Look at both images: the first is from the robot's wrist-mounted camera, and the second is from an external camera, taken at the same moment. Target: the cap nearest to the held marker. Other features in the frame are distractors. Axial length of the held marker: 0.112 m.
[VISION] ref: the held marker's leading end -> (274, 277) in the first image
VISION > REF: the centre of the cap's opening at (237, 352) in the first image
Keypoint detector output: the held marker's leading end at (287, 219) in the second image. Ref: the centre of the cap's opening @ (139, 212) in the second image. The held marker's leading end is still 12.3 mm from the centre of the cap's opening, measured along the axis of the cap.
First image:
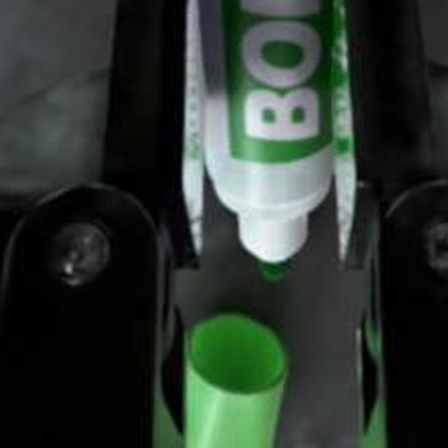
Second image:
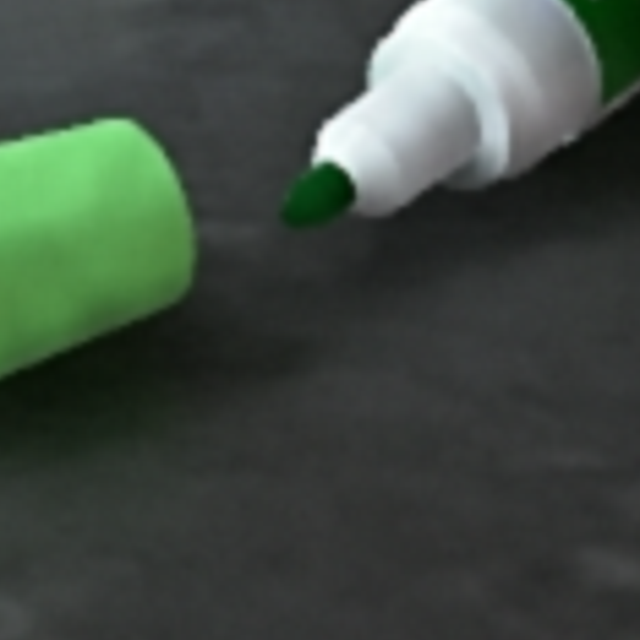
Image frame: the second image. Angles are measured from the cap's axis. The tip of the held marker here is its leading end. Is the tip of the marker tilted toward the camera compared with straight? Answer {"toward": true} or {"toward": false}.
{"toward": true}

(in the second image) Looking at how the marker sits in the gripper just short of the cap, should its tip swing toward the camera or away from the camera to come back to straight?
Its tip should swing 5° away from the camera.

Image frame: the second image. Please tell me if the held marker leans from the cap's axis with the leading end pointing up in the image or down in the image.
down

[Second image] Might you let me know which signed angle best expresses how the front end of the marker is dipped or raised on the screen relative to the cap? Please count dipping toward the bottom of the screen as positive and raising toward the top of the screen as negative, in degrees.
+14°
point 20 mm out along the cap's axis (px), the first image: (264, 246)
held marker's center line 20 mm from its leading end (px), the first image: (271, 173)
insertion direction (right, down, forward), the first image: [-0.18, 0.88, 0.45]
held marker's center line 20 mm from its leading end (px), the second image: (443, 107)
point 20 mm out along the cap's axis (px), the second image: (345, 144)
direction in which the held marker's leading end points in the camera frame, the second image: [-0.68, 0.45, -0.58]
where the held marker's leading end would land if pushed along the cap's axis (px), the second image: (159, 263)
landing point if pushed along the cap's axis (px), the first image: (257, 339)
